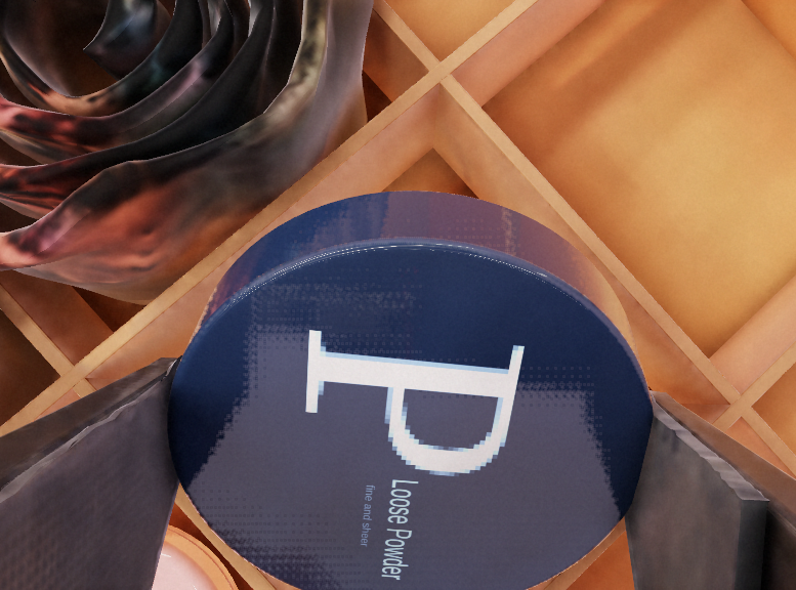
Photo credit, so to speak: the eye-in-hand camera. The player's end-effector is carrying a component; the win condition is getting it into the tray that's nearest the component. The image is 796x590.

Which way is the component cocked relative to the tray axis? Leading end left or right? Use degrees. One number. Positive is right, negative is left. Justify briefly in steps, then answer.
Leading end at (419, 389)
10 mm back along its center line: (416, 434)
If it were straight, that would be at (420, 389)
The difference has a component of 3.1 px left
At about 7.4 px/mm, that's 3.1 / 7.4 = 0.4 mm
Its rear end leans asin(0.4 / 10) = 2° that way, so its leading end points right
So: 2

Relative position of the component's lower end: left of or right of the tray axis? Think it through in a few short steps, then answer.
Leading end at (419, 389), tray at (421, 392)
Gap along the axis ≈ 27.3 mm
Pushed straight in, it lands at (417, 390)
Its miss has a component of 4.0 px left
Scale that way ≈ 5.68 px/mm
Offset = 4.0 / 5.68 = 0.7 mm
So: Left

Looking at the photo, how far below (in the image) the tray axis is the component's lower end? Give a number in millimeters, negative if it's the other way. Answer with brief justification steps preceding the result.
Leading end at (419, 389), tray at (421, 392)
Gap along the axis ≈ 27.3 mm
Pushed straight in, it lands at (417, 390)
Its miss has a component of 1.7 px up in the image
Scale that way ≈ 5.68 px/mm
Offset = 1.7 / 5.68 = 0.3 mm
So: -0.3

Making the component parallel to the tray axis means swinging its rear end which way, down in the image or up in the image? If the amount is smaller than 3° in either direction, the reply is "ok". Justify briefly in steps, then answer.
Leading end at (419, 389)
10 mm back along its center line: (416, 434)
If it were straight, that would be at (420, 389)
The difference has a component of 45.7 px down in the image
At about 7.42 px/mm, that's 45.7 / 7.42 = 6.2 mm
Its rear end leans asin(6.2 / 10) = 38° that way, so its leading end points up in the image
So: Up
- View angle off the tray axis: 1°
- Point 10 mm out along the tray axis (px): (422, 391)
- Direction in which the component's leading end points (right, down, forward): [-0.05, -0.52, 0.85]
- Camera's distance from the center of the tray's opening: 15.7 cm
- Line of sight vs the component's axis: 38°
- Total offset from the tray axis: 0.8 mm
